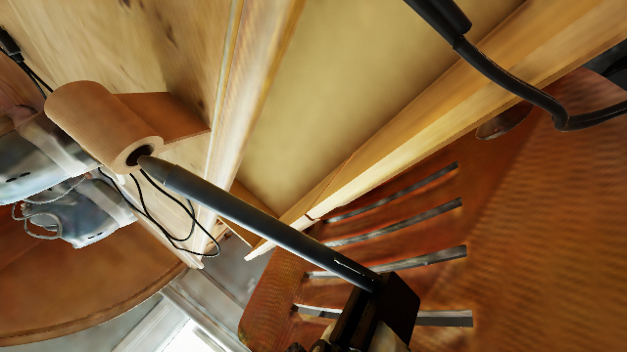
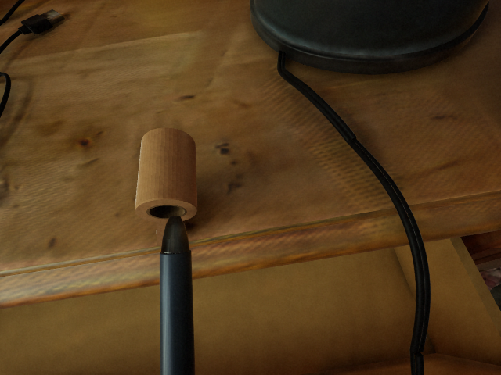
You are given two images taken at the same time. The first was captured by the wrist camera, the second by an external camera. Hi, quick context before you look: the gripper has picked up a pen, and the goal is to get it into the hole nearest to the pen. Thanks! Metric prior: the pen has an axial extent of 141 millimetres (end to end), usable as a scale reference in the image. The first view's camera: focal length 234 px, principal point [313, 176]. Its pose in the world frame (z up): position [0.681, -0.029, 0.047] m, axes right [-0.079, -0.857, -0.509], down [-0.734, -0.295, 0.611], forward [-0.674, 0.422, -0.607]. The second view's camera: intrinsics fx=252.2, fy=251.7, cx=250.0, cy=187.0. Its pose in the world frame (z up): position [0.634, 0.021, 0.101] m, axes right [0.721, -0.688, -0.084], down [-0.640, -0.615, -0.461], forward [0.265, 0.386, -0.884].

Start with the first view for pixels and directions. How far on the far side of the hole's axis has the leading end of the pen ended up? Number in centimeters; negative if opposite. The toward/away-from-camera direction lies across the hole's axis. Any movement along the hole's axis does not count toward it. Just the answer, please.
-0.4

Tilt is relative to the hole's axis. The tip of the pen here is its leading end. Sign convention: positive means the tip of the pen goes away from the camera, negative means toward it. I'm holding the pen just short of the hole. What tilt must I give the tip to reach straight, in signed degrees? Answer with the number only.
7

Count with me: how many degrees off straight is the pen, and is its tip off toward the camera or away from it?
7 degrees, toward the camera.

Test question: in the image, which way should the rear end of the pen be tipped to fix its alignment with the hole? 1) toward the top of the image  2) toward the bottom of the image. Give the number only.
2

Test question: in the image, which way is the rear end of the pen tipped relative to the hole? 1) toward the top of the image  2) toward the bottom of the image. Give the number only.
1
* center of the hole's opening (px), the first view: [140, 155]
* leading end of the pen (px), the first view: [138, 158]
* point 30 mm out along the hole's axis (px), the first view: [198, 206]
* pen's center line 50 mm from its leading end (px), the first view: [255, 220]
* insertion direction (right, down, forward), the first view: [-0.74, -0.67, -0.06]
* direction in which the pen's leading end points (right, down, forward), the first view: [-0.81, -0.52, -0.26]
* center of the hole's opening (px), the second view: [167, 212]
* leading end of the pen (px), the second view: [175, 215]
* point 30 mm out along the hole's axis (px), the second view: [164, 304]
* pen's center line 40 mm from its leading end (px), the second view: [177, 343]
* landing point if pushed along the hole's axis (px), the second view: [175, 208]
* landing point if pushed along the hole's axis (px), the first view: [133, 153]
